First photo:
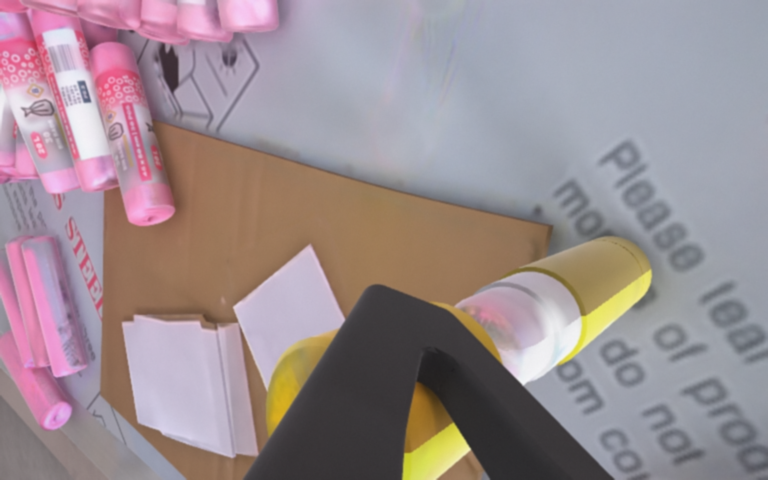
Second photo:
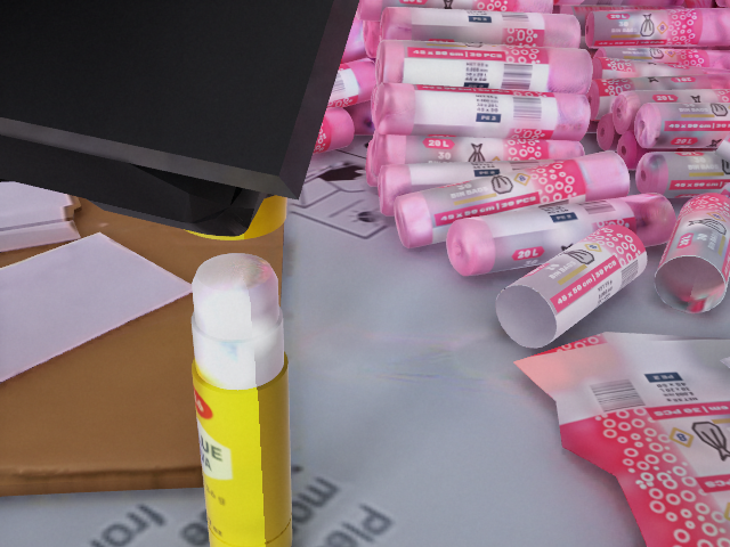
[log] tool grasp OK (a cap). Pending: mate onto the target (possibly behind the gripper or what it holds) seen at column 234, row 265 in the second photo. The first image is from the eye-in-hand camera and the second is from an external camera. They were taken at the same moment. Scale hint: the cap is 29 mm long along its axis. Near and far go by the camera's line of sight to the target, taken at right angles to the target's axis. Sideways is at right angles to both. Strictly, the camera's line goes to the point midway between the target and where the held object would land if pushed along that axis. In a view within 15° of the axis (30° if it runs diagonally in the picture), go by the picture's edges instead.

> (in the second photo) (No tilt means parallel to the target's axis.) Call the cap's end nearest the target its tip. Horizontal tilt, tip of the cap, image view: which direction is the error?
Left
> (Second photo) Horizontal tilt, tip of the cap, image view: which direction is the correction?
Right
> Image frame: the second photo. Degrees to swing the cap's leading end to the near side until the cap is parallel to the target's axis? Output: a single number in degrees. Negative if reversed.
2
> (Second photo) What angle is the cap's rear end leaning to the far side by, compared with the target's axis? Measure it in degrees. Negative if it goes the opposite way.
-2
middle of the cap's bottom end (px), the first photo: [437, 374]
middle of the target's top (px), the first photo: [476, 351]
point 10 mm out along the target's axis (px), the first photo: [449, 366]
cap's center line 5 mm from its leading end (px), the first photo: [422, 382]
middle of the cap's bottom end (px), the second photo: [230, 212]
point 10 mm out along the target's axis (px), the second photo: [231, 228]
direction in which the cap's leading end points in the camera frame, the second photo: [-0.08, 0.85, 0.52]
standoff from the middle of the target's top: 14.0 mm
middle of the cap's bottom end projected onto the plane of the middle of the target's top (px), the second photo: [233, 265]
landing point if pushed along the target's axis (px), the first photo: [476, 351]
